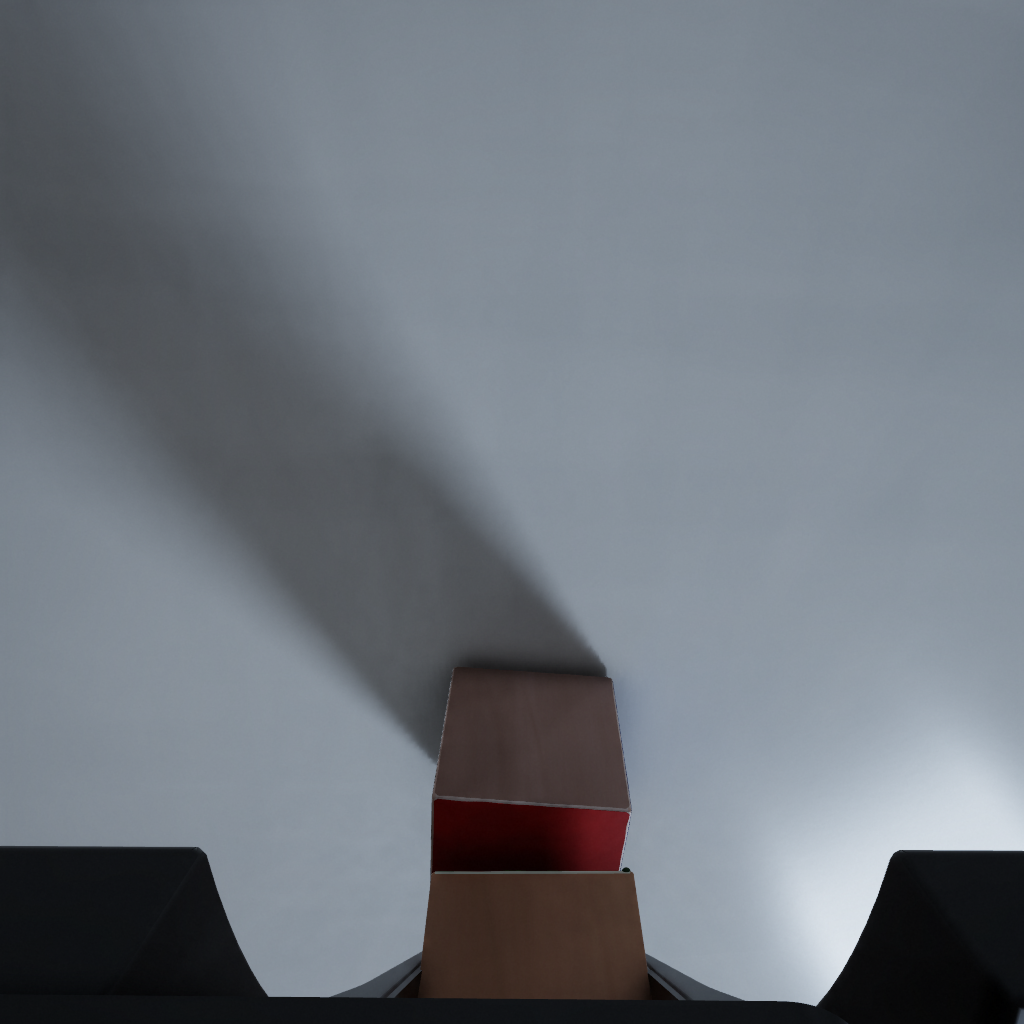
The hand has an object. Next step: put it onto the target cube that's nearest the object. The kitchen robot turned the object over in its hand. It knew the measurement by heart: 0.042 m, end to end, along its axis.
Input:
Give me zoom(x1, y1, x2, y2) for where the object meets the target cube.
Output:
zoom(320, 654, 690, 1024)
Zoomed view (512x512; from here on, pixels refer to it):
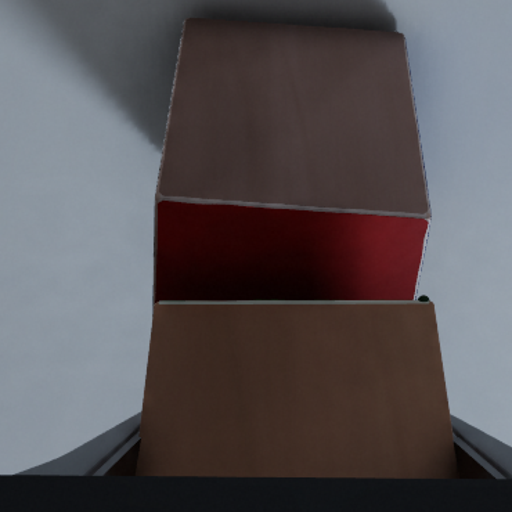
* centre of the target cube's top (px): (283, 301)
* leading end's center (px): (294, 373)
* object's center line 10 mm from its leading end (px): (295, 445)
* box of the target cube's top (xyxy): [150, 196, 433, 393]
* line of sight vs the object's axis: 60°
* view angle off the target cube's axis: 53°

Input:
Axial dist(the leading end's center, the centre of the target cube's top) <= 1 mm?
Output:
no
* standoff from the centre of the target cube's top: 7.6 mm
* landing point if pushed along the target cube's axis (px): (295, 326)

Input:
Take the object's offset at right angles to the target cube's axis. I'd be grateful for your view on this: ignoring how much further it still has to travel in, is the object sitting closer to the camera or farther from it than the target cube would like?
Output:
farther

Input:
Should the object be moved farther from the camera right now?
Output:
No

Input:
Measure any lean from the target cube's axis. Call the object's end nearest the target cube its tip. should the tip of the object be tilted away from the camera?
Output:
yes

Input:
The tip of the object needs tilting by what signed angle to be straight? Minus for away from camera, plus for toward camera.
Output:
-4°

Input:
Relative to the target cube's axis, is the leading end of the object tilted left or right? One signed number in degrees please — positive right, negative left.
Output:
-1

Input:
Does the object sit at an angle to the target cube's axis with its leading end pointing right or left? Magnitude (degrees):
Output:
left, 1°

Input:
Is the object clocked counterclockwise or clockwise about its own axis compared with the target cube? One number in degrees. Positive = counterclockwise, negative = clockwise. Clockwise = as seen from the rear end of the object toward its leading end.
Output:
+5

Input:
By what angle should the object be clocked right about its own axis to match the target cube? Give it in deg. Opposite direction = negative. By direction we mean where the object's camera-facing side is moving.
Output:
+5
